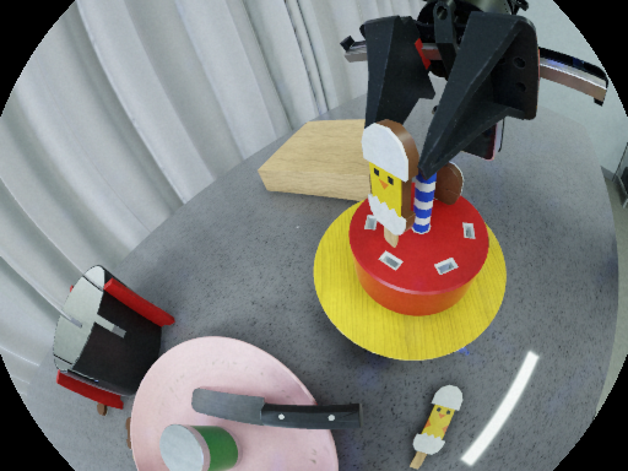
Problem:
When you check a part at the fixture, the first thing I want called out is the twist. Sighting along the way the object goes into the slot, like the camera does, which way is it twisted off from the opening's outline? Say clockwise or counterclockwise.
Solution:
clockwise
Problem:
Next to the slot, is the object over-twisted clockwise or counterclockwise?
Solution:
clockwise
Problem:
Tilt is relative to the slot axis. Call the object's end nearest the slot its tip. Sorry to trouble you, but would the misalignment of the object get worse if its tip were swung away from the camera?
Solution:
No
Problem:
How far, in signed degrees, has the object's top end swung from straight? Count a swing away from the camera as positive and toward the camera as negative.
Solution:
+2°
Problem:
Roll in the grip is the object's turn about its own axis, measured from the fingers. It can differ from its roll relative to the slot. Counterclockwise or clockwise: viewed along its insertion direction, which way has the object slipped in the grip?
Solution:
It has slipped clockwise in the grip.
